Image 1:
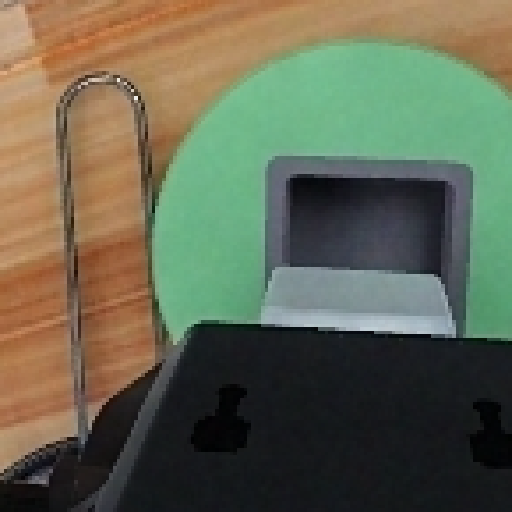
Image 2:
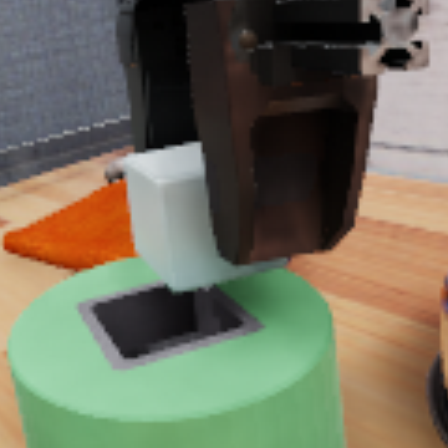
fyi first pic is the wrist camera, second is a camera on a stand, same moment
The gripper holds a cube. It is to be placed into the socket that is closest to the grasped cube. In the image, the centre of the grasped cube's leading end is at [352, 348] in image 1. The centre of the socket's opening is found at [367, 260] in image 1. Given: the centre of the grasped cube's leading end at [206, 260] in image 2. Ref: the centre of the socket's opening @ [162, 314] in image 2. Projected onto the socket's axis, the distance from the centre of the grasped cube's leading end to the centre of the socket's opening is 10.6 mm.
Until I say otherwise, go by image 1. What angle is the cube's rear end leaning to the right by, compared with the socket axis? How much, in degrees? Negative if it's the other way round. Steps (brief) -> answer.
Leading end at [352, 348]
10 mm back along its center line: [351, 371]
If it were straight, that would be at [352, 370]
The difference has a component of 0.4 px to the left
At about 7.12 px/mm, that's 0.4 / 7.12 = 0.1 mm
Its rear end leans asin(0.1 / 10) = 1° that way, so its leading end points to the right
So: -1
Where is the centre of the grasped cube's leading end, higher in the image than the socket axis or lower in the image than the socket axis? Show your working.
Leading end at [352, 348], socket at [367, 260]
Gap along the axis ≈ 10.6 mm
Pushed straight in, it lands at [352, 328]
Its miss has a component of 67.9 px toward the bottom of the picture
Scale that way ≈ 6.14 px/mm
Offset = 67.9 / 6.14 = 11.1 mm
So: lower
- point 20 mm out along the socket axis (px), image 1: [368, 292]
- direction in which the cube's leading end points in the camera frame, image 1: [0.00, -0.31, 0.95]
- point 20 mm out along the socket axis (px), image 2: [148, 228]
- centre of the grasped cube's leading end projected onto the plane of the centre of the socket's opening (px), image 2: [212, 305]
